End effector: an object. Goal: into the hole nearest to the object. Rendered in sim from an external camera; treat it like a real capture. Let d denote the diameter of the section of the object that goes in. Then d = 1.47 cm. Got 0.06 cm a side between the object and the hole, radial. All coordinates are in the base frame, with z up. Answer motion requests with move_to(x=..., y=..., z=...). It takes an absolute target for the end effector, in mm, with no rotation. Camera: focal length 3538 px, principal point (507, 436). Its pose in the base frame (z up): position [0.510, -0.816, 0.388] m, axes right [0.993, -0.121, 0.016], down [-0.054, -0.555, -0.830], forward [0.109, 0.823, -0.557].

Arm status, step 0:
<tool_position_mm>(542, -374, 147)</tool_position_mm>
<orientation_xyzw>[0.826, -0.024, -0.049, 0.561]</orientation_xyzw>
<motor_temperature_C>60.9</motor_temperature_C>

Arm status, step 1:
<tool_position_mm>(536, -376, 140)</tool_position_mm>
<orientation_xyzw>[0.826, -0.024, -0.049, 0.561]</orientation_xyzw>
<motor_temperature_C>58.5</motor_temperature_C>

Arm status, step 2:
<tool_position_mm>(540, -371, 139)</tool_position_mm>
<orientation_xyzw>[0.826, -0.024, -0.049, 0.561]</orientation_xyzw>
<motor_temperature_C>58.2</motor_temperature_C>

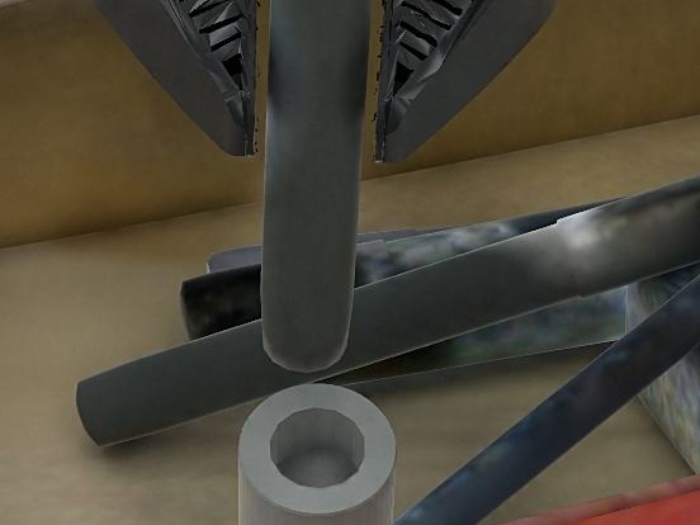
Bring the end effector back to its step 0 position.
move_to(x=542, y=-374, z=147)
